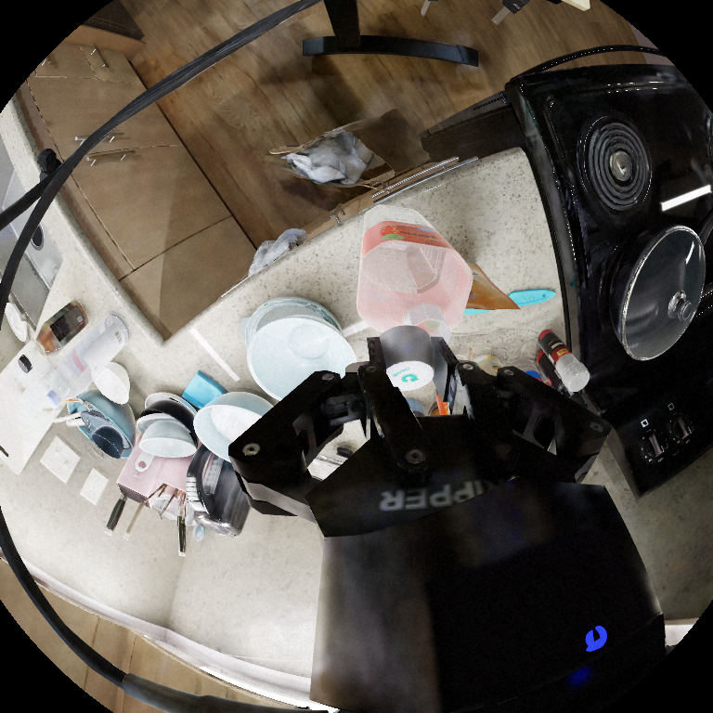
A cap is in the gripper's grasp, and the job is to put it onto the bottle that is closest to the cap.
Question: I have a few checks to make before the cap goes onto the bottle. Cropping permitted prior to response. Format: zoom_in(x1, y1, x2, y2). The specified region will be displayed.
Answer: zoom_in(300, 230, 490, 420)
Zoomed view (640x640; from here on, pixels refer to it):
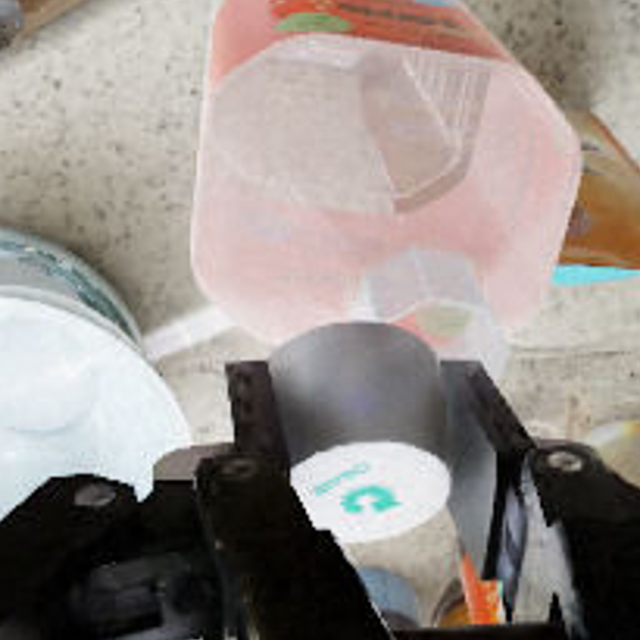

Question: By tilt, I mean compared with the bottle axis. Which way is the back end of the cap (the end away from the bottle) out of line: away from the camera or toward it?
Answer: Away from the camera

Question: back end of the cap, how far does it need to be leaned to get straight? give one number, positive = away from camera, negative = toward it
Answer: -15.7°

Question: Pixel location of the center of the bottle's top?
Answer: [436, 361]

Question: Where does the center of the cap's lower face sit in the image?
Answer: [348, 384]

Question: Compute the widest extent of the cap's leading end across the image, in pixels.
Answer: 187

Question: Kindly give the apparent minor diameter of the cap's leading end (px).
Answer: 119

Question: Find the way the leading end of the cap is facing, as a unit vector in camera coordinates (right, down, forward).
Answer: [-0.01, -0.79, 0.61]

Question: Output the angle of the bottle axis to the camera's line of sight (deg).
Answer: 34.6

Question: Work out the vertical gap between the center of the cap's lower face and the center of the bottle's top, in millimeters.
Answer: 5.3

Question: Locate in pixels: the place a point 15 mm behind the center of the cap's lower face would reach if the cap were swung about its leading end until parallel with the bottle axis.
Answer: [357, 436]

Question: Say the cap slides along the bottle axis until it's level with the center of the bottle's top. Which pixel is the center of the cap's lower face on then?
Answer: [345, 367]

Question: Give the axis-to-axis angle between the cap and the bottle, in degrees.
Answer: 15.9
